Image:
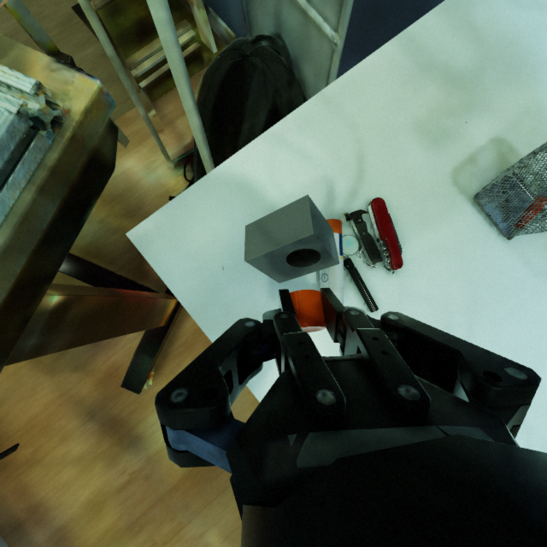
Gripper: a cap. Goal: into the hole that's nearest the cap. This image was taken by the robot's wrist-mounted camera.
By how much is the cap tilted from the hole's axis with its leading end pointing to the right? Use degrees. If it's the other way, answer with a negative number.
-1
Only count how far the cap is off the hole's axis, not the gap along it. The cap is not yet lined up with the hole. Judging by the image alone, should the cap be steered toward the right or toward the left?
Toward the right
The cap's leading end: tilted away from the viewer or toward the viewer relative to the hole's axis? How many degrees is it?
Toward, 5°
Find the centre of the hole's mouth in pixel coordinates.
(303, 258)
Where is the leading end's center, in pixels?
(302, 295)
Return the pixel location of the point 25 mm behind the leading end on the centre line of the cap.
(306, 329)
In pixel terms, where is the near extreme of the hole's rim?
(302, 248)
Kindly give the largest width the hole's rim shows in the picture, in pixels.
35 px
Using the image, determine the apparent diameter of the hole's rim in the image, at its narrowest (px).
18 px
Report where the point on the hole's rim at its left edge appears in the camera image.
(286, 260)
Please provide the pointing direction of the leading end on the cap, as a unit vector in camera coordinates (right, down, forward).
[-0.06, -0.92, 0.40]
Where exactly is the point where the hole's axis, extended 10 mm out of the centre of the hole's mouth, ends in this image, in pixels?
(304, 269)
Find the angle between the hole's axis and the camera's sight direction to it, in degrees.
59°
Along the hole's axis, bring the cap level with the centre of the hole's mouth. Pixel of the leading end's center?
(299, 258)
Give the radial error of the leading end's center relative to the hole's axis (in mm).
3.5 mm
